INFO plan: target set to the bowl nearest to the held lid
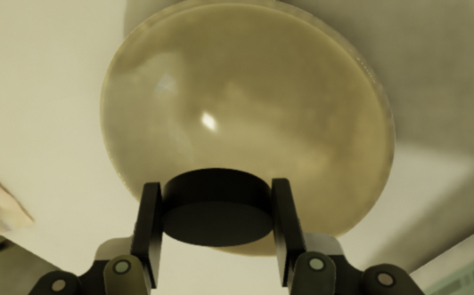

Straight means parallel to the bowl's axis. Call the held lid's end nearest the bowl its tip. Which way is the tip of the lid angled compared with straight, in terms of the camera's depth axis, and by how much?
Toward the camera, 17°
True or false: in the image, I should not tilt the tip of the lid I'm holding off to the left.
True
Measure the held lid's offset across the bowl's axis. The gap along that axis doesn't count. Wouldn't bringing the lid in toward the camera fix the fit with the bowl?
Yes
